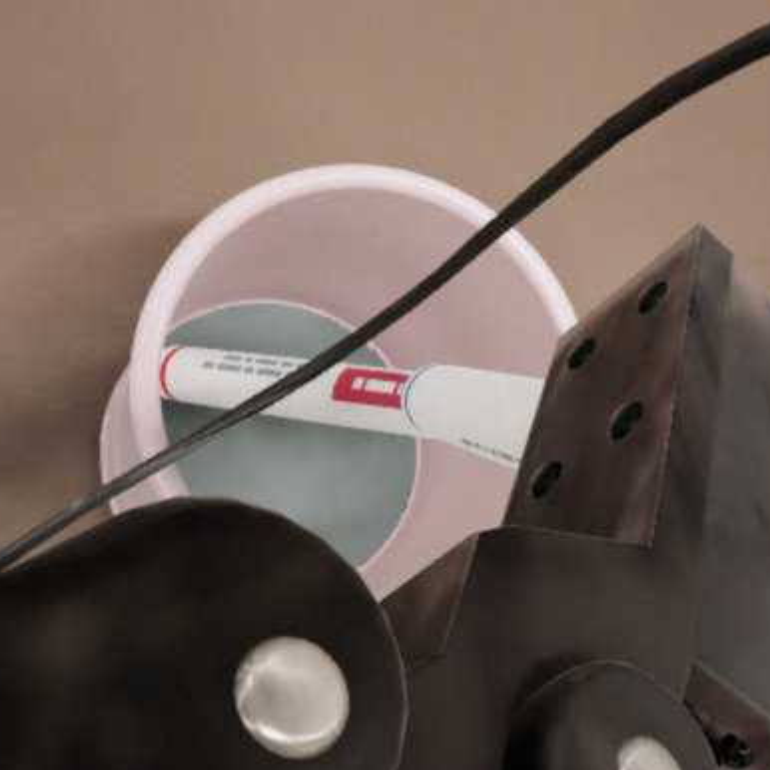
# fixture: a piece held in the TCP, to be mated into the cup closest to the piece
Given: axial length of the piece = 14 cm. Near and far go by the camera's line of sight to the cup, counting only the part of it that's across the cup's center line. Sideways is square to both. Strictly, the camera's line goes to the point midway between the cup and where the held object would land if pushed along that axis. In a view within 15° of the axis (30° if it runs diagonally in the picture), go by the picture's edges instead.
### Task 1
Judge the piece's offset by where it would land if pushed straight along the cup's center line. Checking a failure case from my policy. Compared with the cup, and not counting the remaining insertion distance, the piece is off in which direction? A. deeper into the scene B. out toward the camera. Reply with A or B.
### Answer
A

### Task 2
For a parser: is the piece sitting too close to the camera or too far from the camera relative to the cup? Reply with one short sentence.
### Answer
It is too far from the camera.

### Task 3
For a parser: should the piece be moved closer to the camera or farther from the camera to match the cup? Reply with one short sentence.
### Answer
It should be moved closer to the camera.

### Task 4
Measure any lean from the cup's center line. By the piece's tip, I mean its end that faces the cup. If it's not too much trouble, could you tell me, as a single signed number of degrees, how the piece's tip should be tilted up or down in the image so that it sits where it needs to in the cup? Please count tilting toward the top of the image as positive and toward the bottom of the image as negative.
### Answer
-10°

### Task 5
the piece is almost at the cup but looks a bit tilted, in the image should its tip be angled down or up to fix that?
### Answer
its tip should be angled down.

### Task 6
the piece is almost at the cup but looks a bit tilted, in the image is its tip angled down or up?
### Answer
its tip is angled up.

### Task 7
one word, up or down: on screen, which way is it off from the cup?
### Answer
down

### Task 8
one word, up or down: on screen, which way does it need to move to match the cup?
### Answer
up

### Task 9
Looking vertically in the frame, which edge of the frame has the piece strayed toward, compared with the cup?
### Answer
The bottom edge

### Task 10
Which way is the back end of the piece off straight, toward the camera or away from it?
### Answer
Toward the camera, by 10°.
